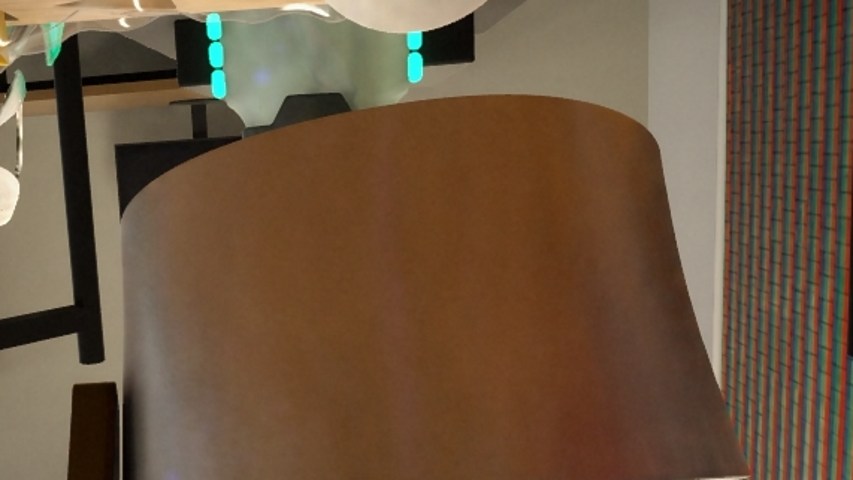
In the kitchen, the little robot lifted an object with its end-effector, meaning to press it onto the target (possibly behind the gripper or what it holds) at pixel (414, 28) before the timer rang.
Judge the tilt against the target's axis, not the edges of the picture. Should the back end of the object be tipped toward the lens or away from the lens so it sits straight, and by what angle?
Away from the lens, 25.7°
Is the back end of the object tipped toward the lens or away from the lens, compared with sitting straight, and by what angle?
Toward the lens, 25.7°
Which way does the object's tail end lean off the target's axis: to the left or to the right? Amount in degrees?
6.5 degrees right
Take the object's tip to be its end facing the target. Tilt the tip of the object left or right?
Right
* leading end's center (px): (370, 221)
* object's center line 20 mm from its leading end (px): (386, 328)
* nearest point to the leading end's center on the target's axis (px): (420, 219)
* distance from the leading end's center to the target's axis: 9 mm
